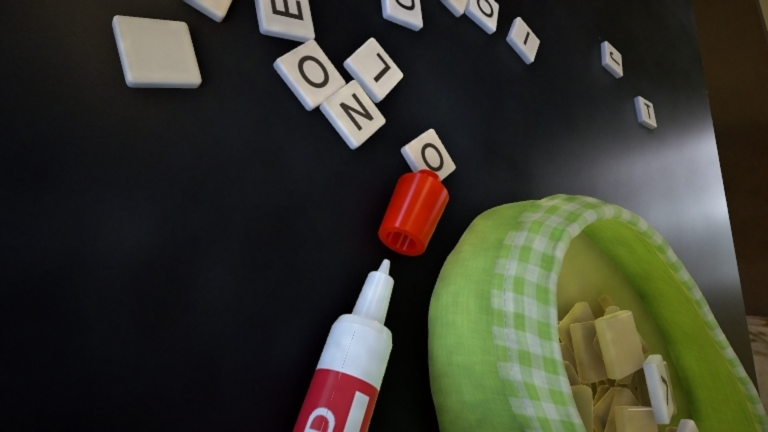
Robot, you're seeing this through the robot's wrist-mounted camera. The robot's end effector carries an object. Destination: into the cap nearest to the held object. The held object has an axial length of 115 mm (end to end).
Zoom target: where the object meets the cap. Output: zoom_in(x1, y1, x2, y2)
zoom_in(300, 190, 470, 360)
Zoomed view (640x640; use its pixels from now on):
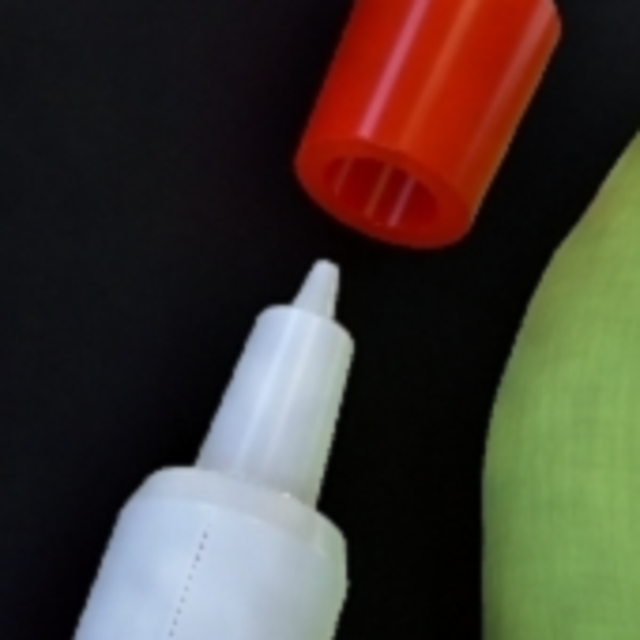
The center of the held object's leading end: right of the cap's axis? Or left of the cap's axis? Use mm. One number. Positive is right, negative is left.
-2
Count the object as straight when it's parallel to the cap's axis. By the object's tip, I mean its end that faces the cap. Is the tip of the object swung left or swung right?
It's swung left.
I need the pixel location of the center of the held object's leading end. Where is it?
[328, 265]
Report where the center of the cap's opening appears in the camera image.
[381, 194]
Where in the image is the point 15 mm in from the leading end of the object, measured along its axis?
[273, 429]
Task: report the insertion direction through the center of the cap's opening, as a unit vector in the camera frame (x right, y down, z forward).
[0.36, -0.77, 0.52]
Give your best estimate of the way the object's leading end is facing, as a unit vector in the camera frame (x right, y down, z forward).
[0.29, -0.80, 0.52]
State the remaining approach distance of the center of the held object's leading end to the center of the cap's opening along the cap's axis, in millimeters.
9 mm
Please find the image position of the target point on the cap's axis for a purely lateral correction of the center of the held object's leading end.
[343, 281]
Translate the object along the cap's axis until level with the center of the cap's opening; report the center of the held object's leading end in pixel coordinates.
[366, 178]
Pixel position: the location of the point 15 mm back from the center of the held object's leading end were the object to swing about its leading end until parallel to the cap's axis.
[258, 423]
